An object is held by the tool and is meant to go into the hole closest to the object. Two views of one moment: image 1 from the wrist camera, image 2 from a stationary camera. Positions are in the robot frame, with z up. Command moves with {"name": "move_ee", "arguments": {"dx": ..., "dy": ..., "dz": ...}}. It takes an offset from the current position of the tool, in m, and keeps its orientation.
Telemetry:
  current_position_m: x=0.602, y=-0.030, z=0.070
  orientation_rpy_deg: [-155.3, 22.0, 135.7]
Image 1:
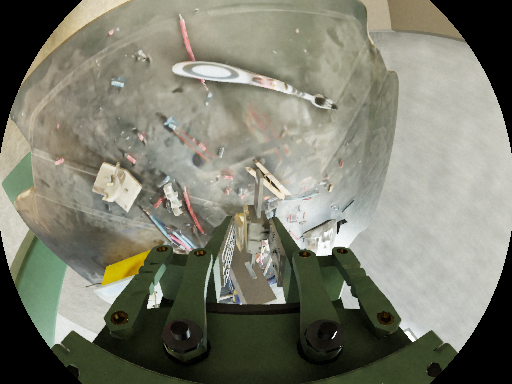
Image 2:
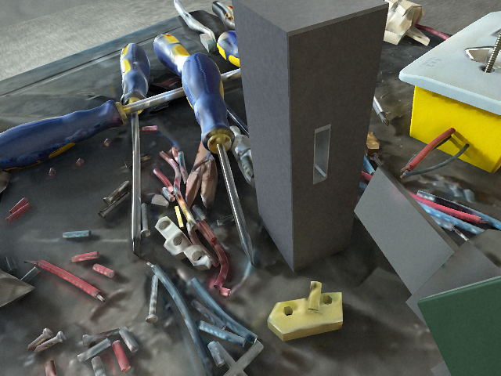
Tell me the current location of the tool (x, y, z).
x=0.602, y=-0.030, z=0.070
